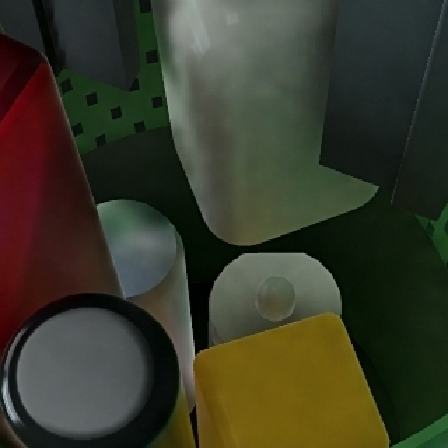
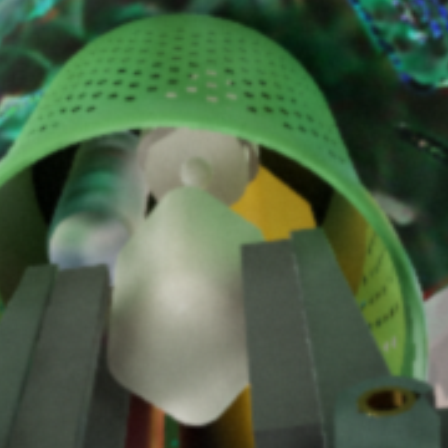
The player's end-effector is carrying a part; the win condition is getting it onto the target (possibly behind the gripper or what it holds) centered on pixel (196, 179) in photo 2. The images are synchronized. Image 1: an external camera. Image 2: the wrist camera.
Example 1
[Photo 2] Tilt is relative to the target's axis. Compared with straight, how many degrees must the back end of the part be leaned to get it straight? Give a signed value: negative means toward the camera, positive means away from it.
-4°
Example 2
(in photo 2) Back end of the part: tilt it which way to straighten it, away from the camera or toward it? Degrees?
Toward the camera, 4°
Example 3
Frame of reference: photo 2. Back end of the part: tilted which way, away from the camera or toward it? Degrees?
Away from the camera, 4°
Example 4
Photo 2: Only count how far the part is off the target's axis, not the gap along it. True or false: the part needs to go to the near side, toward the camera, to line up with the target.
True
